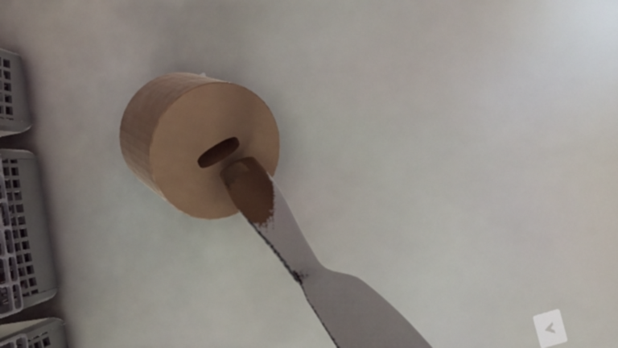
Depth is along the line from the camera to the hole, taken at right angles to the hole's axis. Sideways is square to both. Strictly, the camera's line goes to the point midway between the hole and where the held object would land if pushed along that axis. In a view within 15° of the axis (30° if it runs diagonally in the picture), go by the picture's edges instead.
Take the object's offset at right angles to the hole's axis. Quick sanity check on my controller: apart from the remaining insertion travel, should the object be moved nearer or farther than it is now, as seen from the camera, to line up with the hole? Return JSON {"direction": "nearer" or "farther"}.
{"direction": "nearer"}
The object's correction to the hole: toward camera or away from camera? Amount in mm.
Toward camera, 9 mm.
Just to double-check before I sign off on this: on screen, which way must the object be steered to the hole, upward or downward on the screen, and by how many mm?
Upward, 2 mm
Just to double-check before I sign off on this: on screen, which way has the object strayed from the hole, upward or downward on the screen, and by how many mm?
Downward, 2 mm
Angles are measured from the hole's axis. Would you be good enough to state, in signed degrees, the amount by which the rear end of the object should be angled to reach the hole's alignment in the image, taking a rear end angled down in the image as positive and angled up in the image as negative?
-9.9°
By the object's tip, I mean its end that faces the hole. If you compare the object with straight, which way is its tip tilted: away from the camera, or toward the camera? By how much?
Away from the camera, 8.7 degrees
